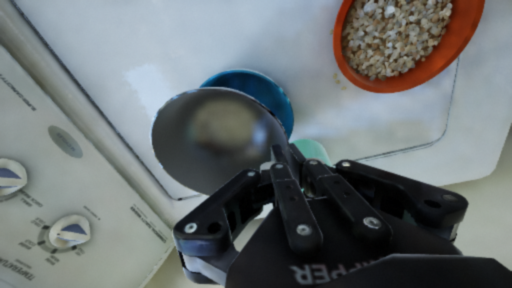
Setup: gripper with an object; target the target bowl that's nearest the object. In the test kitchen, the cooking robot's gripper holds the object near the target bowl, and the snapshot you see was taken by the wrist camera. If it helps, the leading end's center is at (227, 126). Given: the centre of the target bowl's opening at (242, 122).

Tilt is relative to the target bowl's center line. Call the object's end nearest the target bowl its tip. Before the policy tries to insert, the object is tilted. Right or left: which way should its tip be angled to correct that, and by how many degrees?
Right, 2 degrees

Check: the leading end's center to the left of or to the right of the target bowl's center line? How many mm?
14 mm left
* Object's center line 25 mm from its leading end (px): (223, 139)
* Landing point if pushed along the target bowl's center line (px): (227, 124)
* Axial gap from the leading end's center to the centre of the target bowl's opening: 4 mm

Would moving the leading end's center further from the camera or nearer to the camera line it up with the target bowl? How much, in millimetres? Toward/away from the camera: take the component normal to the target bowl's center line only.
8 mm nearer

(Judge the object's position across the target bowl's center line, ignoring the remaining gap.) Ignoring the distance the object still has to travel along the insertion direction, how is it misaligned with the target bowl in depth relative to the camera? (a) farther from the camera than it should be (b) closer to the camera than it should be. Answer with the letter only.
a
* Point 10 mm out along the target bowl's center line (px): (241, 127)
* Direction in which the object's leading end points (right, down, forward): [0.02, -0.55, 0.83]
